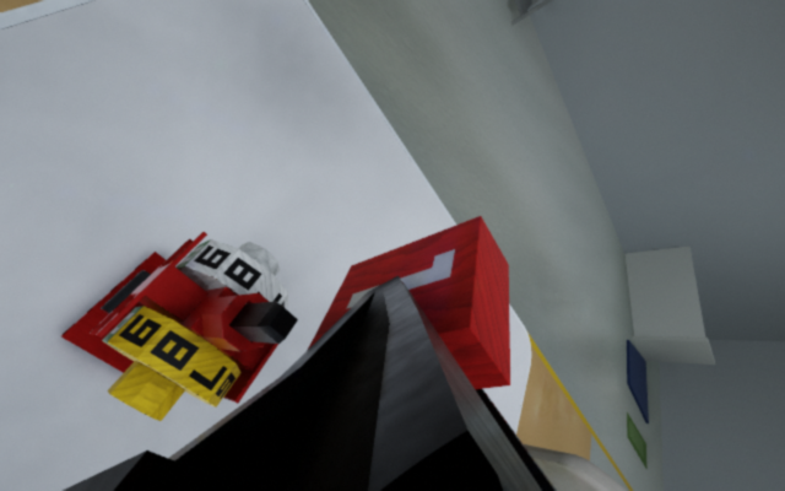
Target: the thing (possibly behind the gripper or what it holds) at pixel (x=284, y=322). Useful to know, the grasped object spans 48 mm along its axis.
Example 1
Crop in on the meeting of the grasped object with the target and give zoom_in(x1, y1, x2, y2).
zoom_in(220, 250, 440, 470)
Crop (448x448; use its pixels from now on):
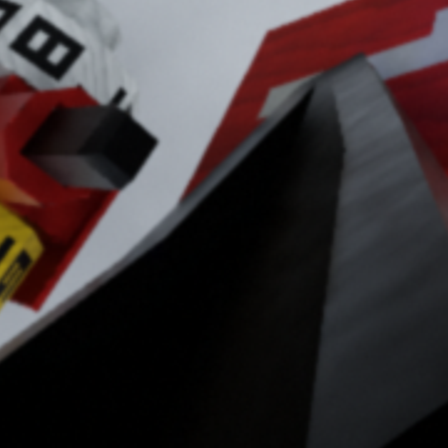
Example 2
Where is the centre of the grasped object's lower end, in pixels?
(259, 158)
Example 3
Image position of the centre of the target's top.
(131, 146)
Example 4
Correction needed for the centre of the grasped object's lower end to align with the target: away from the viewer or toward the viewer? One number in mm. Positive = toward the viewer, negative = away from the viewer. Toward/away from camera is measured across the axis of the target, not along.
+1.0
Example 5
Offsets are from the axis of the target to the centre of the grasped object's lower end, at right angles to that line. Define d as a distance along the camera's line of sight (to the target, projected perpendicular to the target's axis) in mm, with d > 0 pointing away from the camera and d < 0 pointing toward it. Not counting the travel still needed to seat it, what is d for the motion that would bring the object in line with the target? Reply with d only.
-1.0
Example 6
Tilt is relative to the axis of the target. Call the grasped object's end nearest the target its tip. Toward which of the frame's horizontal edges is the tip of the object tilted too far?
Toward the bottom edge
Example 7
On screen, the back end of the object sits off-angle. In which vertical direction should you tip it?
Down
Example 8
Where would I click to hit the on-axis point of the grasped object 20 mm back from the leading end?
(365, 130)
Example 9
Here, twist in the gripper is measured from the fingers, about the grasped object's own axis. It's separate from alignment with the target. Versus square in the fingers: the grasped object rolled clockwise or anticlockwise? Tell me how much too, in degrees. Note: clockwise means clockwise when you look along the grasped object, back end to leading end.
1 degree anticlockwise
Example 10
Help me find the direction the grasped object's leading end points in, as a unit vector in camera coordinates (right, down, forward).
[-0.80, 0.32, 0.50]
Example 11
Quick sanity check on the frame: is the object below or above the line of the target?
Below
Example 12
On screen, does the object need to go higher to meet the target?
Yes
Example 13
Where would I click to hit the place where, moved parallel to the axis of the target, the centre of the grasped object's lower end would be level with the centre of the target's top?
(135, 156)
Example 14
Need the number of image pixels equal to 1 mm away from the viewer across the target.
4.8
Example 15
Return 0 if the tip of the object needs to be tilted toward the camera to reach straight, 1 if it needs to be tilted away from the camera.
1
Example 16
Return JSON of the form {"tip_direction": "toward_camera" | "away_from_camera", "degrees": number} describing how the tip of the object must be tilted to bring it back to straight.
{"tip_direction": "away_from_camera", "degrees": 10}
